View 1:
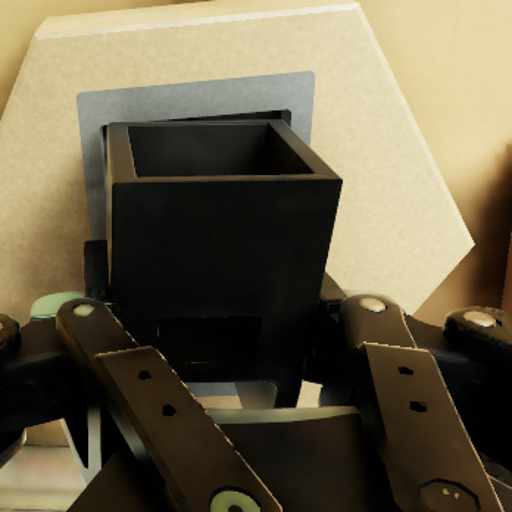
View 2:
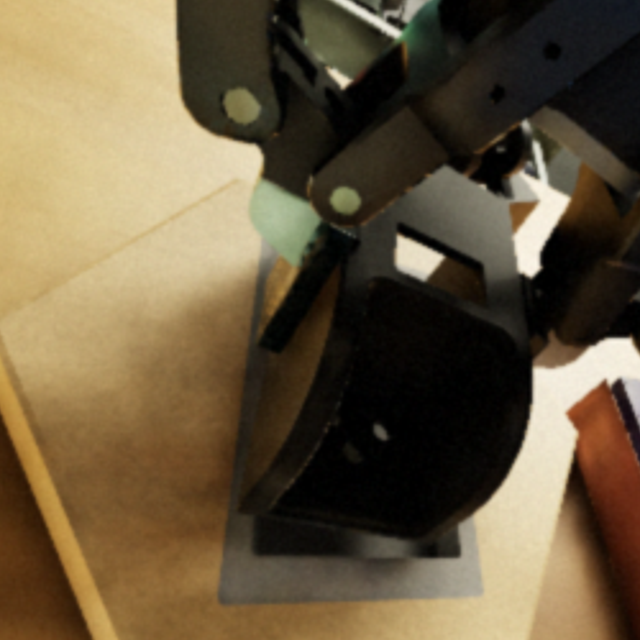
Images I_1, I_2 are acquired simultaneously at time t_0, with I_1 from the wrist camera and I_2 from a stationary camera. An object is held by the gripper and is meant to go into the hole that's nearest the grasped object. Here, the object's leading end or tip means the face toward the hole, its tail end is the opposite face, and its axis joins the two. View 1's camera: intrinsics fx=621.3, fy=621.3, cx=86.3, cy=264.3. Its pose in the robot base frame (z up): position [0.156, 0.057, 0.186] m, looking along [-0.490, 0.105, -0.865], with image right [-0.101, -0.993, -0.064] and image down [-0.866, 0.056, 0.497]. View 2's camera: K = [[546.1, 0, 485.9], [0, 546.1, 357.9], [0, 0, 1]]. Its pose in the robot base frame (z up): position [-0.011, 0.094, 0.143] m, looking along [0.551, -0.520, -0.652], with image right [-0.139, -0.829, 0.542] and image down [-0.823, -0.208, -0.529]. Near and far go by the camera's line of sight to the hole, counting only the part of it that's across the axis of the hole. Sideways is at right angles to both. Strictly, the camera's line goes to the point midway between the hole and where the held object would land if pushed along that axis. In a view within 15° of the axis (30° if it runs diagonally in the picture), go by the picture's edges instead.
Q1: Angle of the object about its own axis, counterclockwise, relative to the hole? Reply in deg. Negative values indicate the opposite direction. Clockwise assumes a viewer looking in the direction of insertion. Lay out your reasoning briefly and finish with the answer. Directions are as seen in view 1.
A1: Across its leading end, its midline runs from (105, 261) to (263, 260)
Matched to the hole, that would run from (106, 268) to (264, 253)
So it's rolled about 5° clockwise
Answer: -5

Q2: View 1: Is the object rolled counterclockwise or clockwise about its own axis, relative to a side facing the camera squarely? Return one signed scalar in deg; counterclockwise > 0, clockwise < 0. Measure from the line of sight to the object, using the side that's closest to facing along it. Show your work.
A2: Across its leading end, its midline runs from (105, 261) to (263, 260)
Square to the camera, that would run from (109, 283) to (262, 238)
So it's rolled about 18° clockwise
Answer: -18

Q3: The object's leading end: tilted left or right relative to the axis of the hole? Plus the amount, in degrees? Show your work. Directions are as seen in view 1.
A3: Leading end at (184, 261)
30 mm back along its center line: (202, 320)
If it were straight, that would be at (193, 322)
The difference has a component of 8.9 px right
At about 4.18 px/mm, that's 8.9 / 4.18 = 2.1 mm
Its tail end leans asin(2.1 / 30) = 4° that way, so its leading end points left
Answer: left, 4 deg

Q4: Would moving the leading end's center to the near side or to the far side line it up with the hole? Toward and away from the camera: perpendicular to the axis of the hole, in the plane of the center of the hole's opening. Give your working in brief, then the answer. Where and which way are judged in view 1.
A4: View 1: leading end at (184, 261), hole at (196, 261)
View 2: leading end at (356, 376), hole at (364, 392)
Let g be the gap along the axis, d the offset away from view 1's camera, and s the offset to the right in view 1
s ≈ -3.2 mm
In view 1 it looks -0.6 mm out along the axis: 0.5 g + 0.87 d + 0.02 s = -0.6
In view 2 it looks 1.9 mm out along the axis: 0.62 g - 0.6 d + 0.51 s = 1.9
Solving: g = 3.3 mm, d = -2.5 mm
Answer: far side

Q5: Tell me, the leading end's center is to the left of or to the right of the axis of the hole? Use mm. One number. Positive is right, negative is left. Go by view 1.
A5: -3.2

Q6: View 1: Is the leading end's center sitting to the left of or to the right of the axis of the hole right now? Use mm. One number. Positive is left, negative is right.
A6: 3.2
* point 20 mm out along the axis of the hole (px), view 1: (202, 299)
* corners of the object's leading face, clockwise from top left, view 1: (107, 120), (284, 119), (247, 373), (105, 374)
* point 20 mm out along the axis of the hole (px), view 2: (397, 351)
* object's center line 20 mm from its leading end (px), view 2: (394, 334)
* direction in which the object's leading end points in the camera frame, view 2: [-0.60, 0.52, 0.61]
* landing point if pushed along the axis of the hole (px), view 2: (351, 383)
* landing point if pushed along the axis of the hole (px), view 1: (184, 255)
